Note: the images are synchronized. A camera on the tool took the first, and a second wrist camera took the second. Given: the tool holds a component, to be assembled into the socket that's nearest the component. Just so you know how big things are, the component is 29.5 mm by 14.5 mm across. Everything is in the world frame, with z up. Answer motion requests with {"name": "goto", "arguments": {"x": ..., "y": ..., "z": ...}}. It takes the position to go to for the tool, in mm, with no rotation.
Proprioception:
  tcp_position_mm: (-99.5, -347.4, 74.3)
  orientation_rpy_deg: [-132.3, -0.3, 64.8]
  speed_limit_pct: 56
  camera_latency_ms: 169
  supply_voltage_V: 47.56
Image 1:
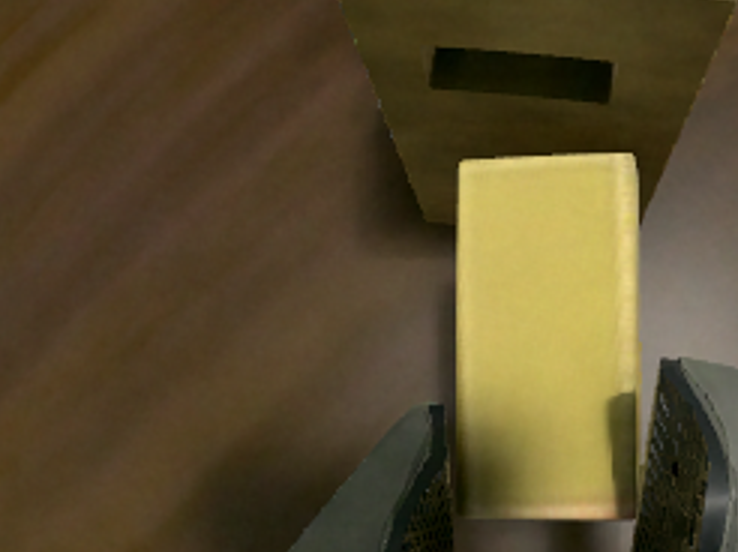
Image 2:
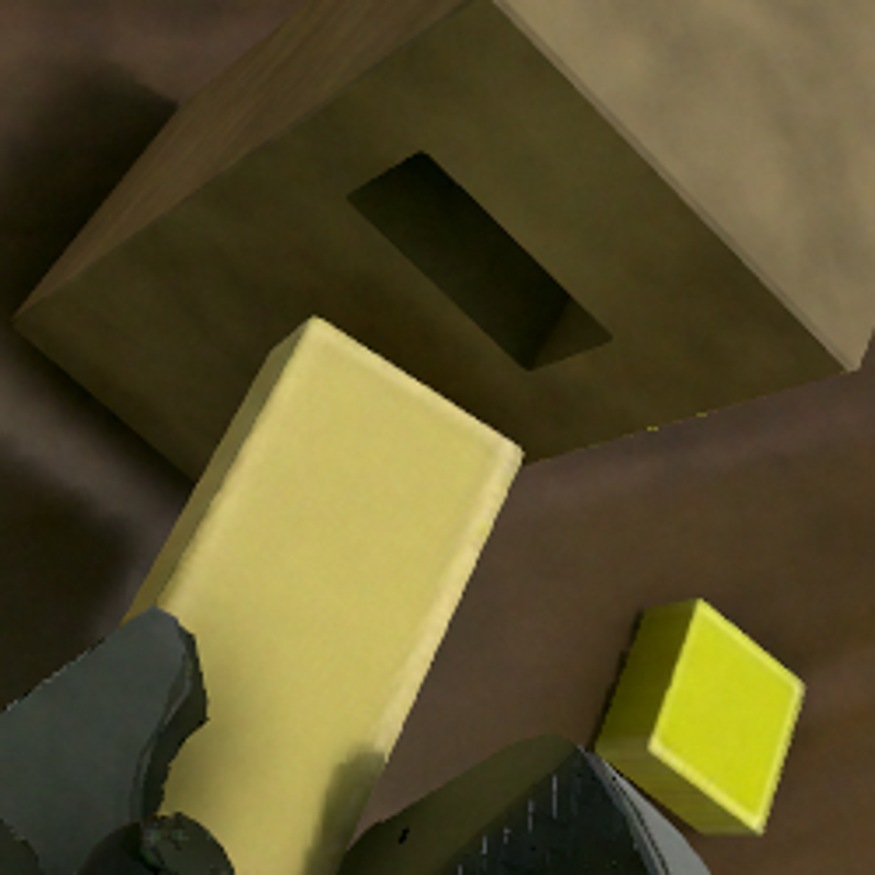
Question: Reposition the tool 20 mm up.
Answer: {"name": "goto", "arguments": {"x": -99.5, "y": -347.4, "z": 94.3}}
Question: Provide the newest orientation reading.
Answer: [-132.3, -0.3, 64.8]
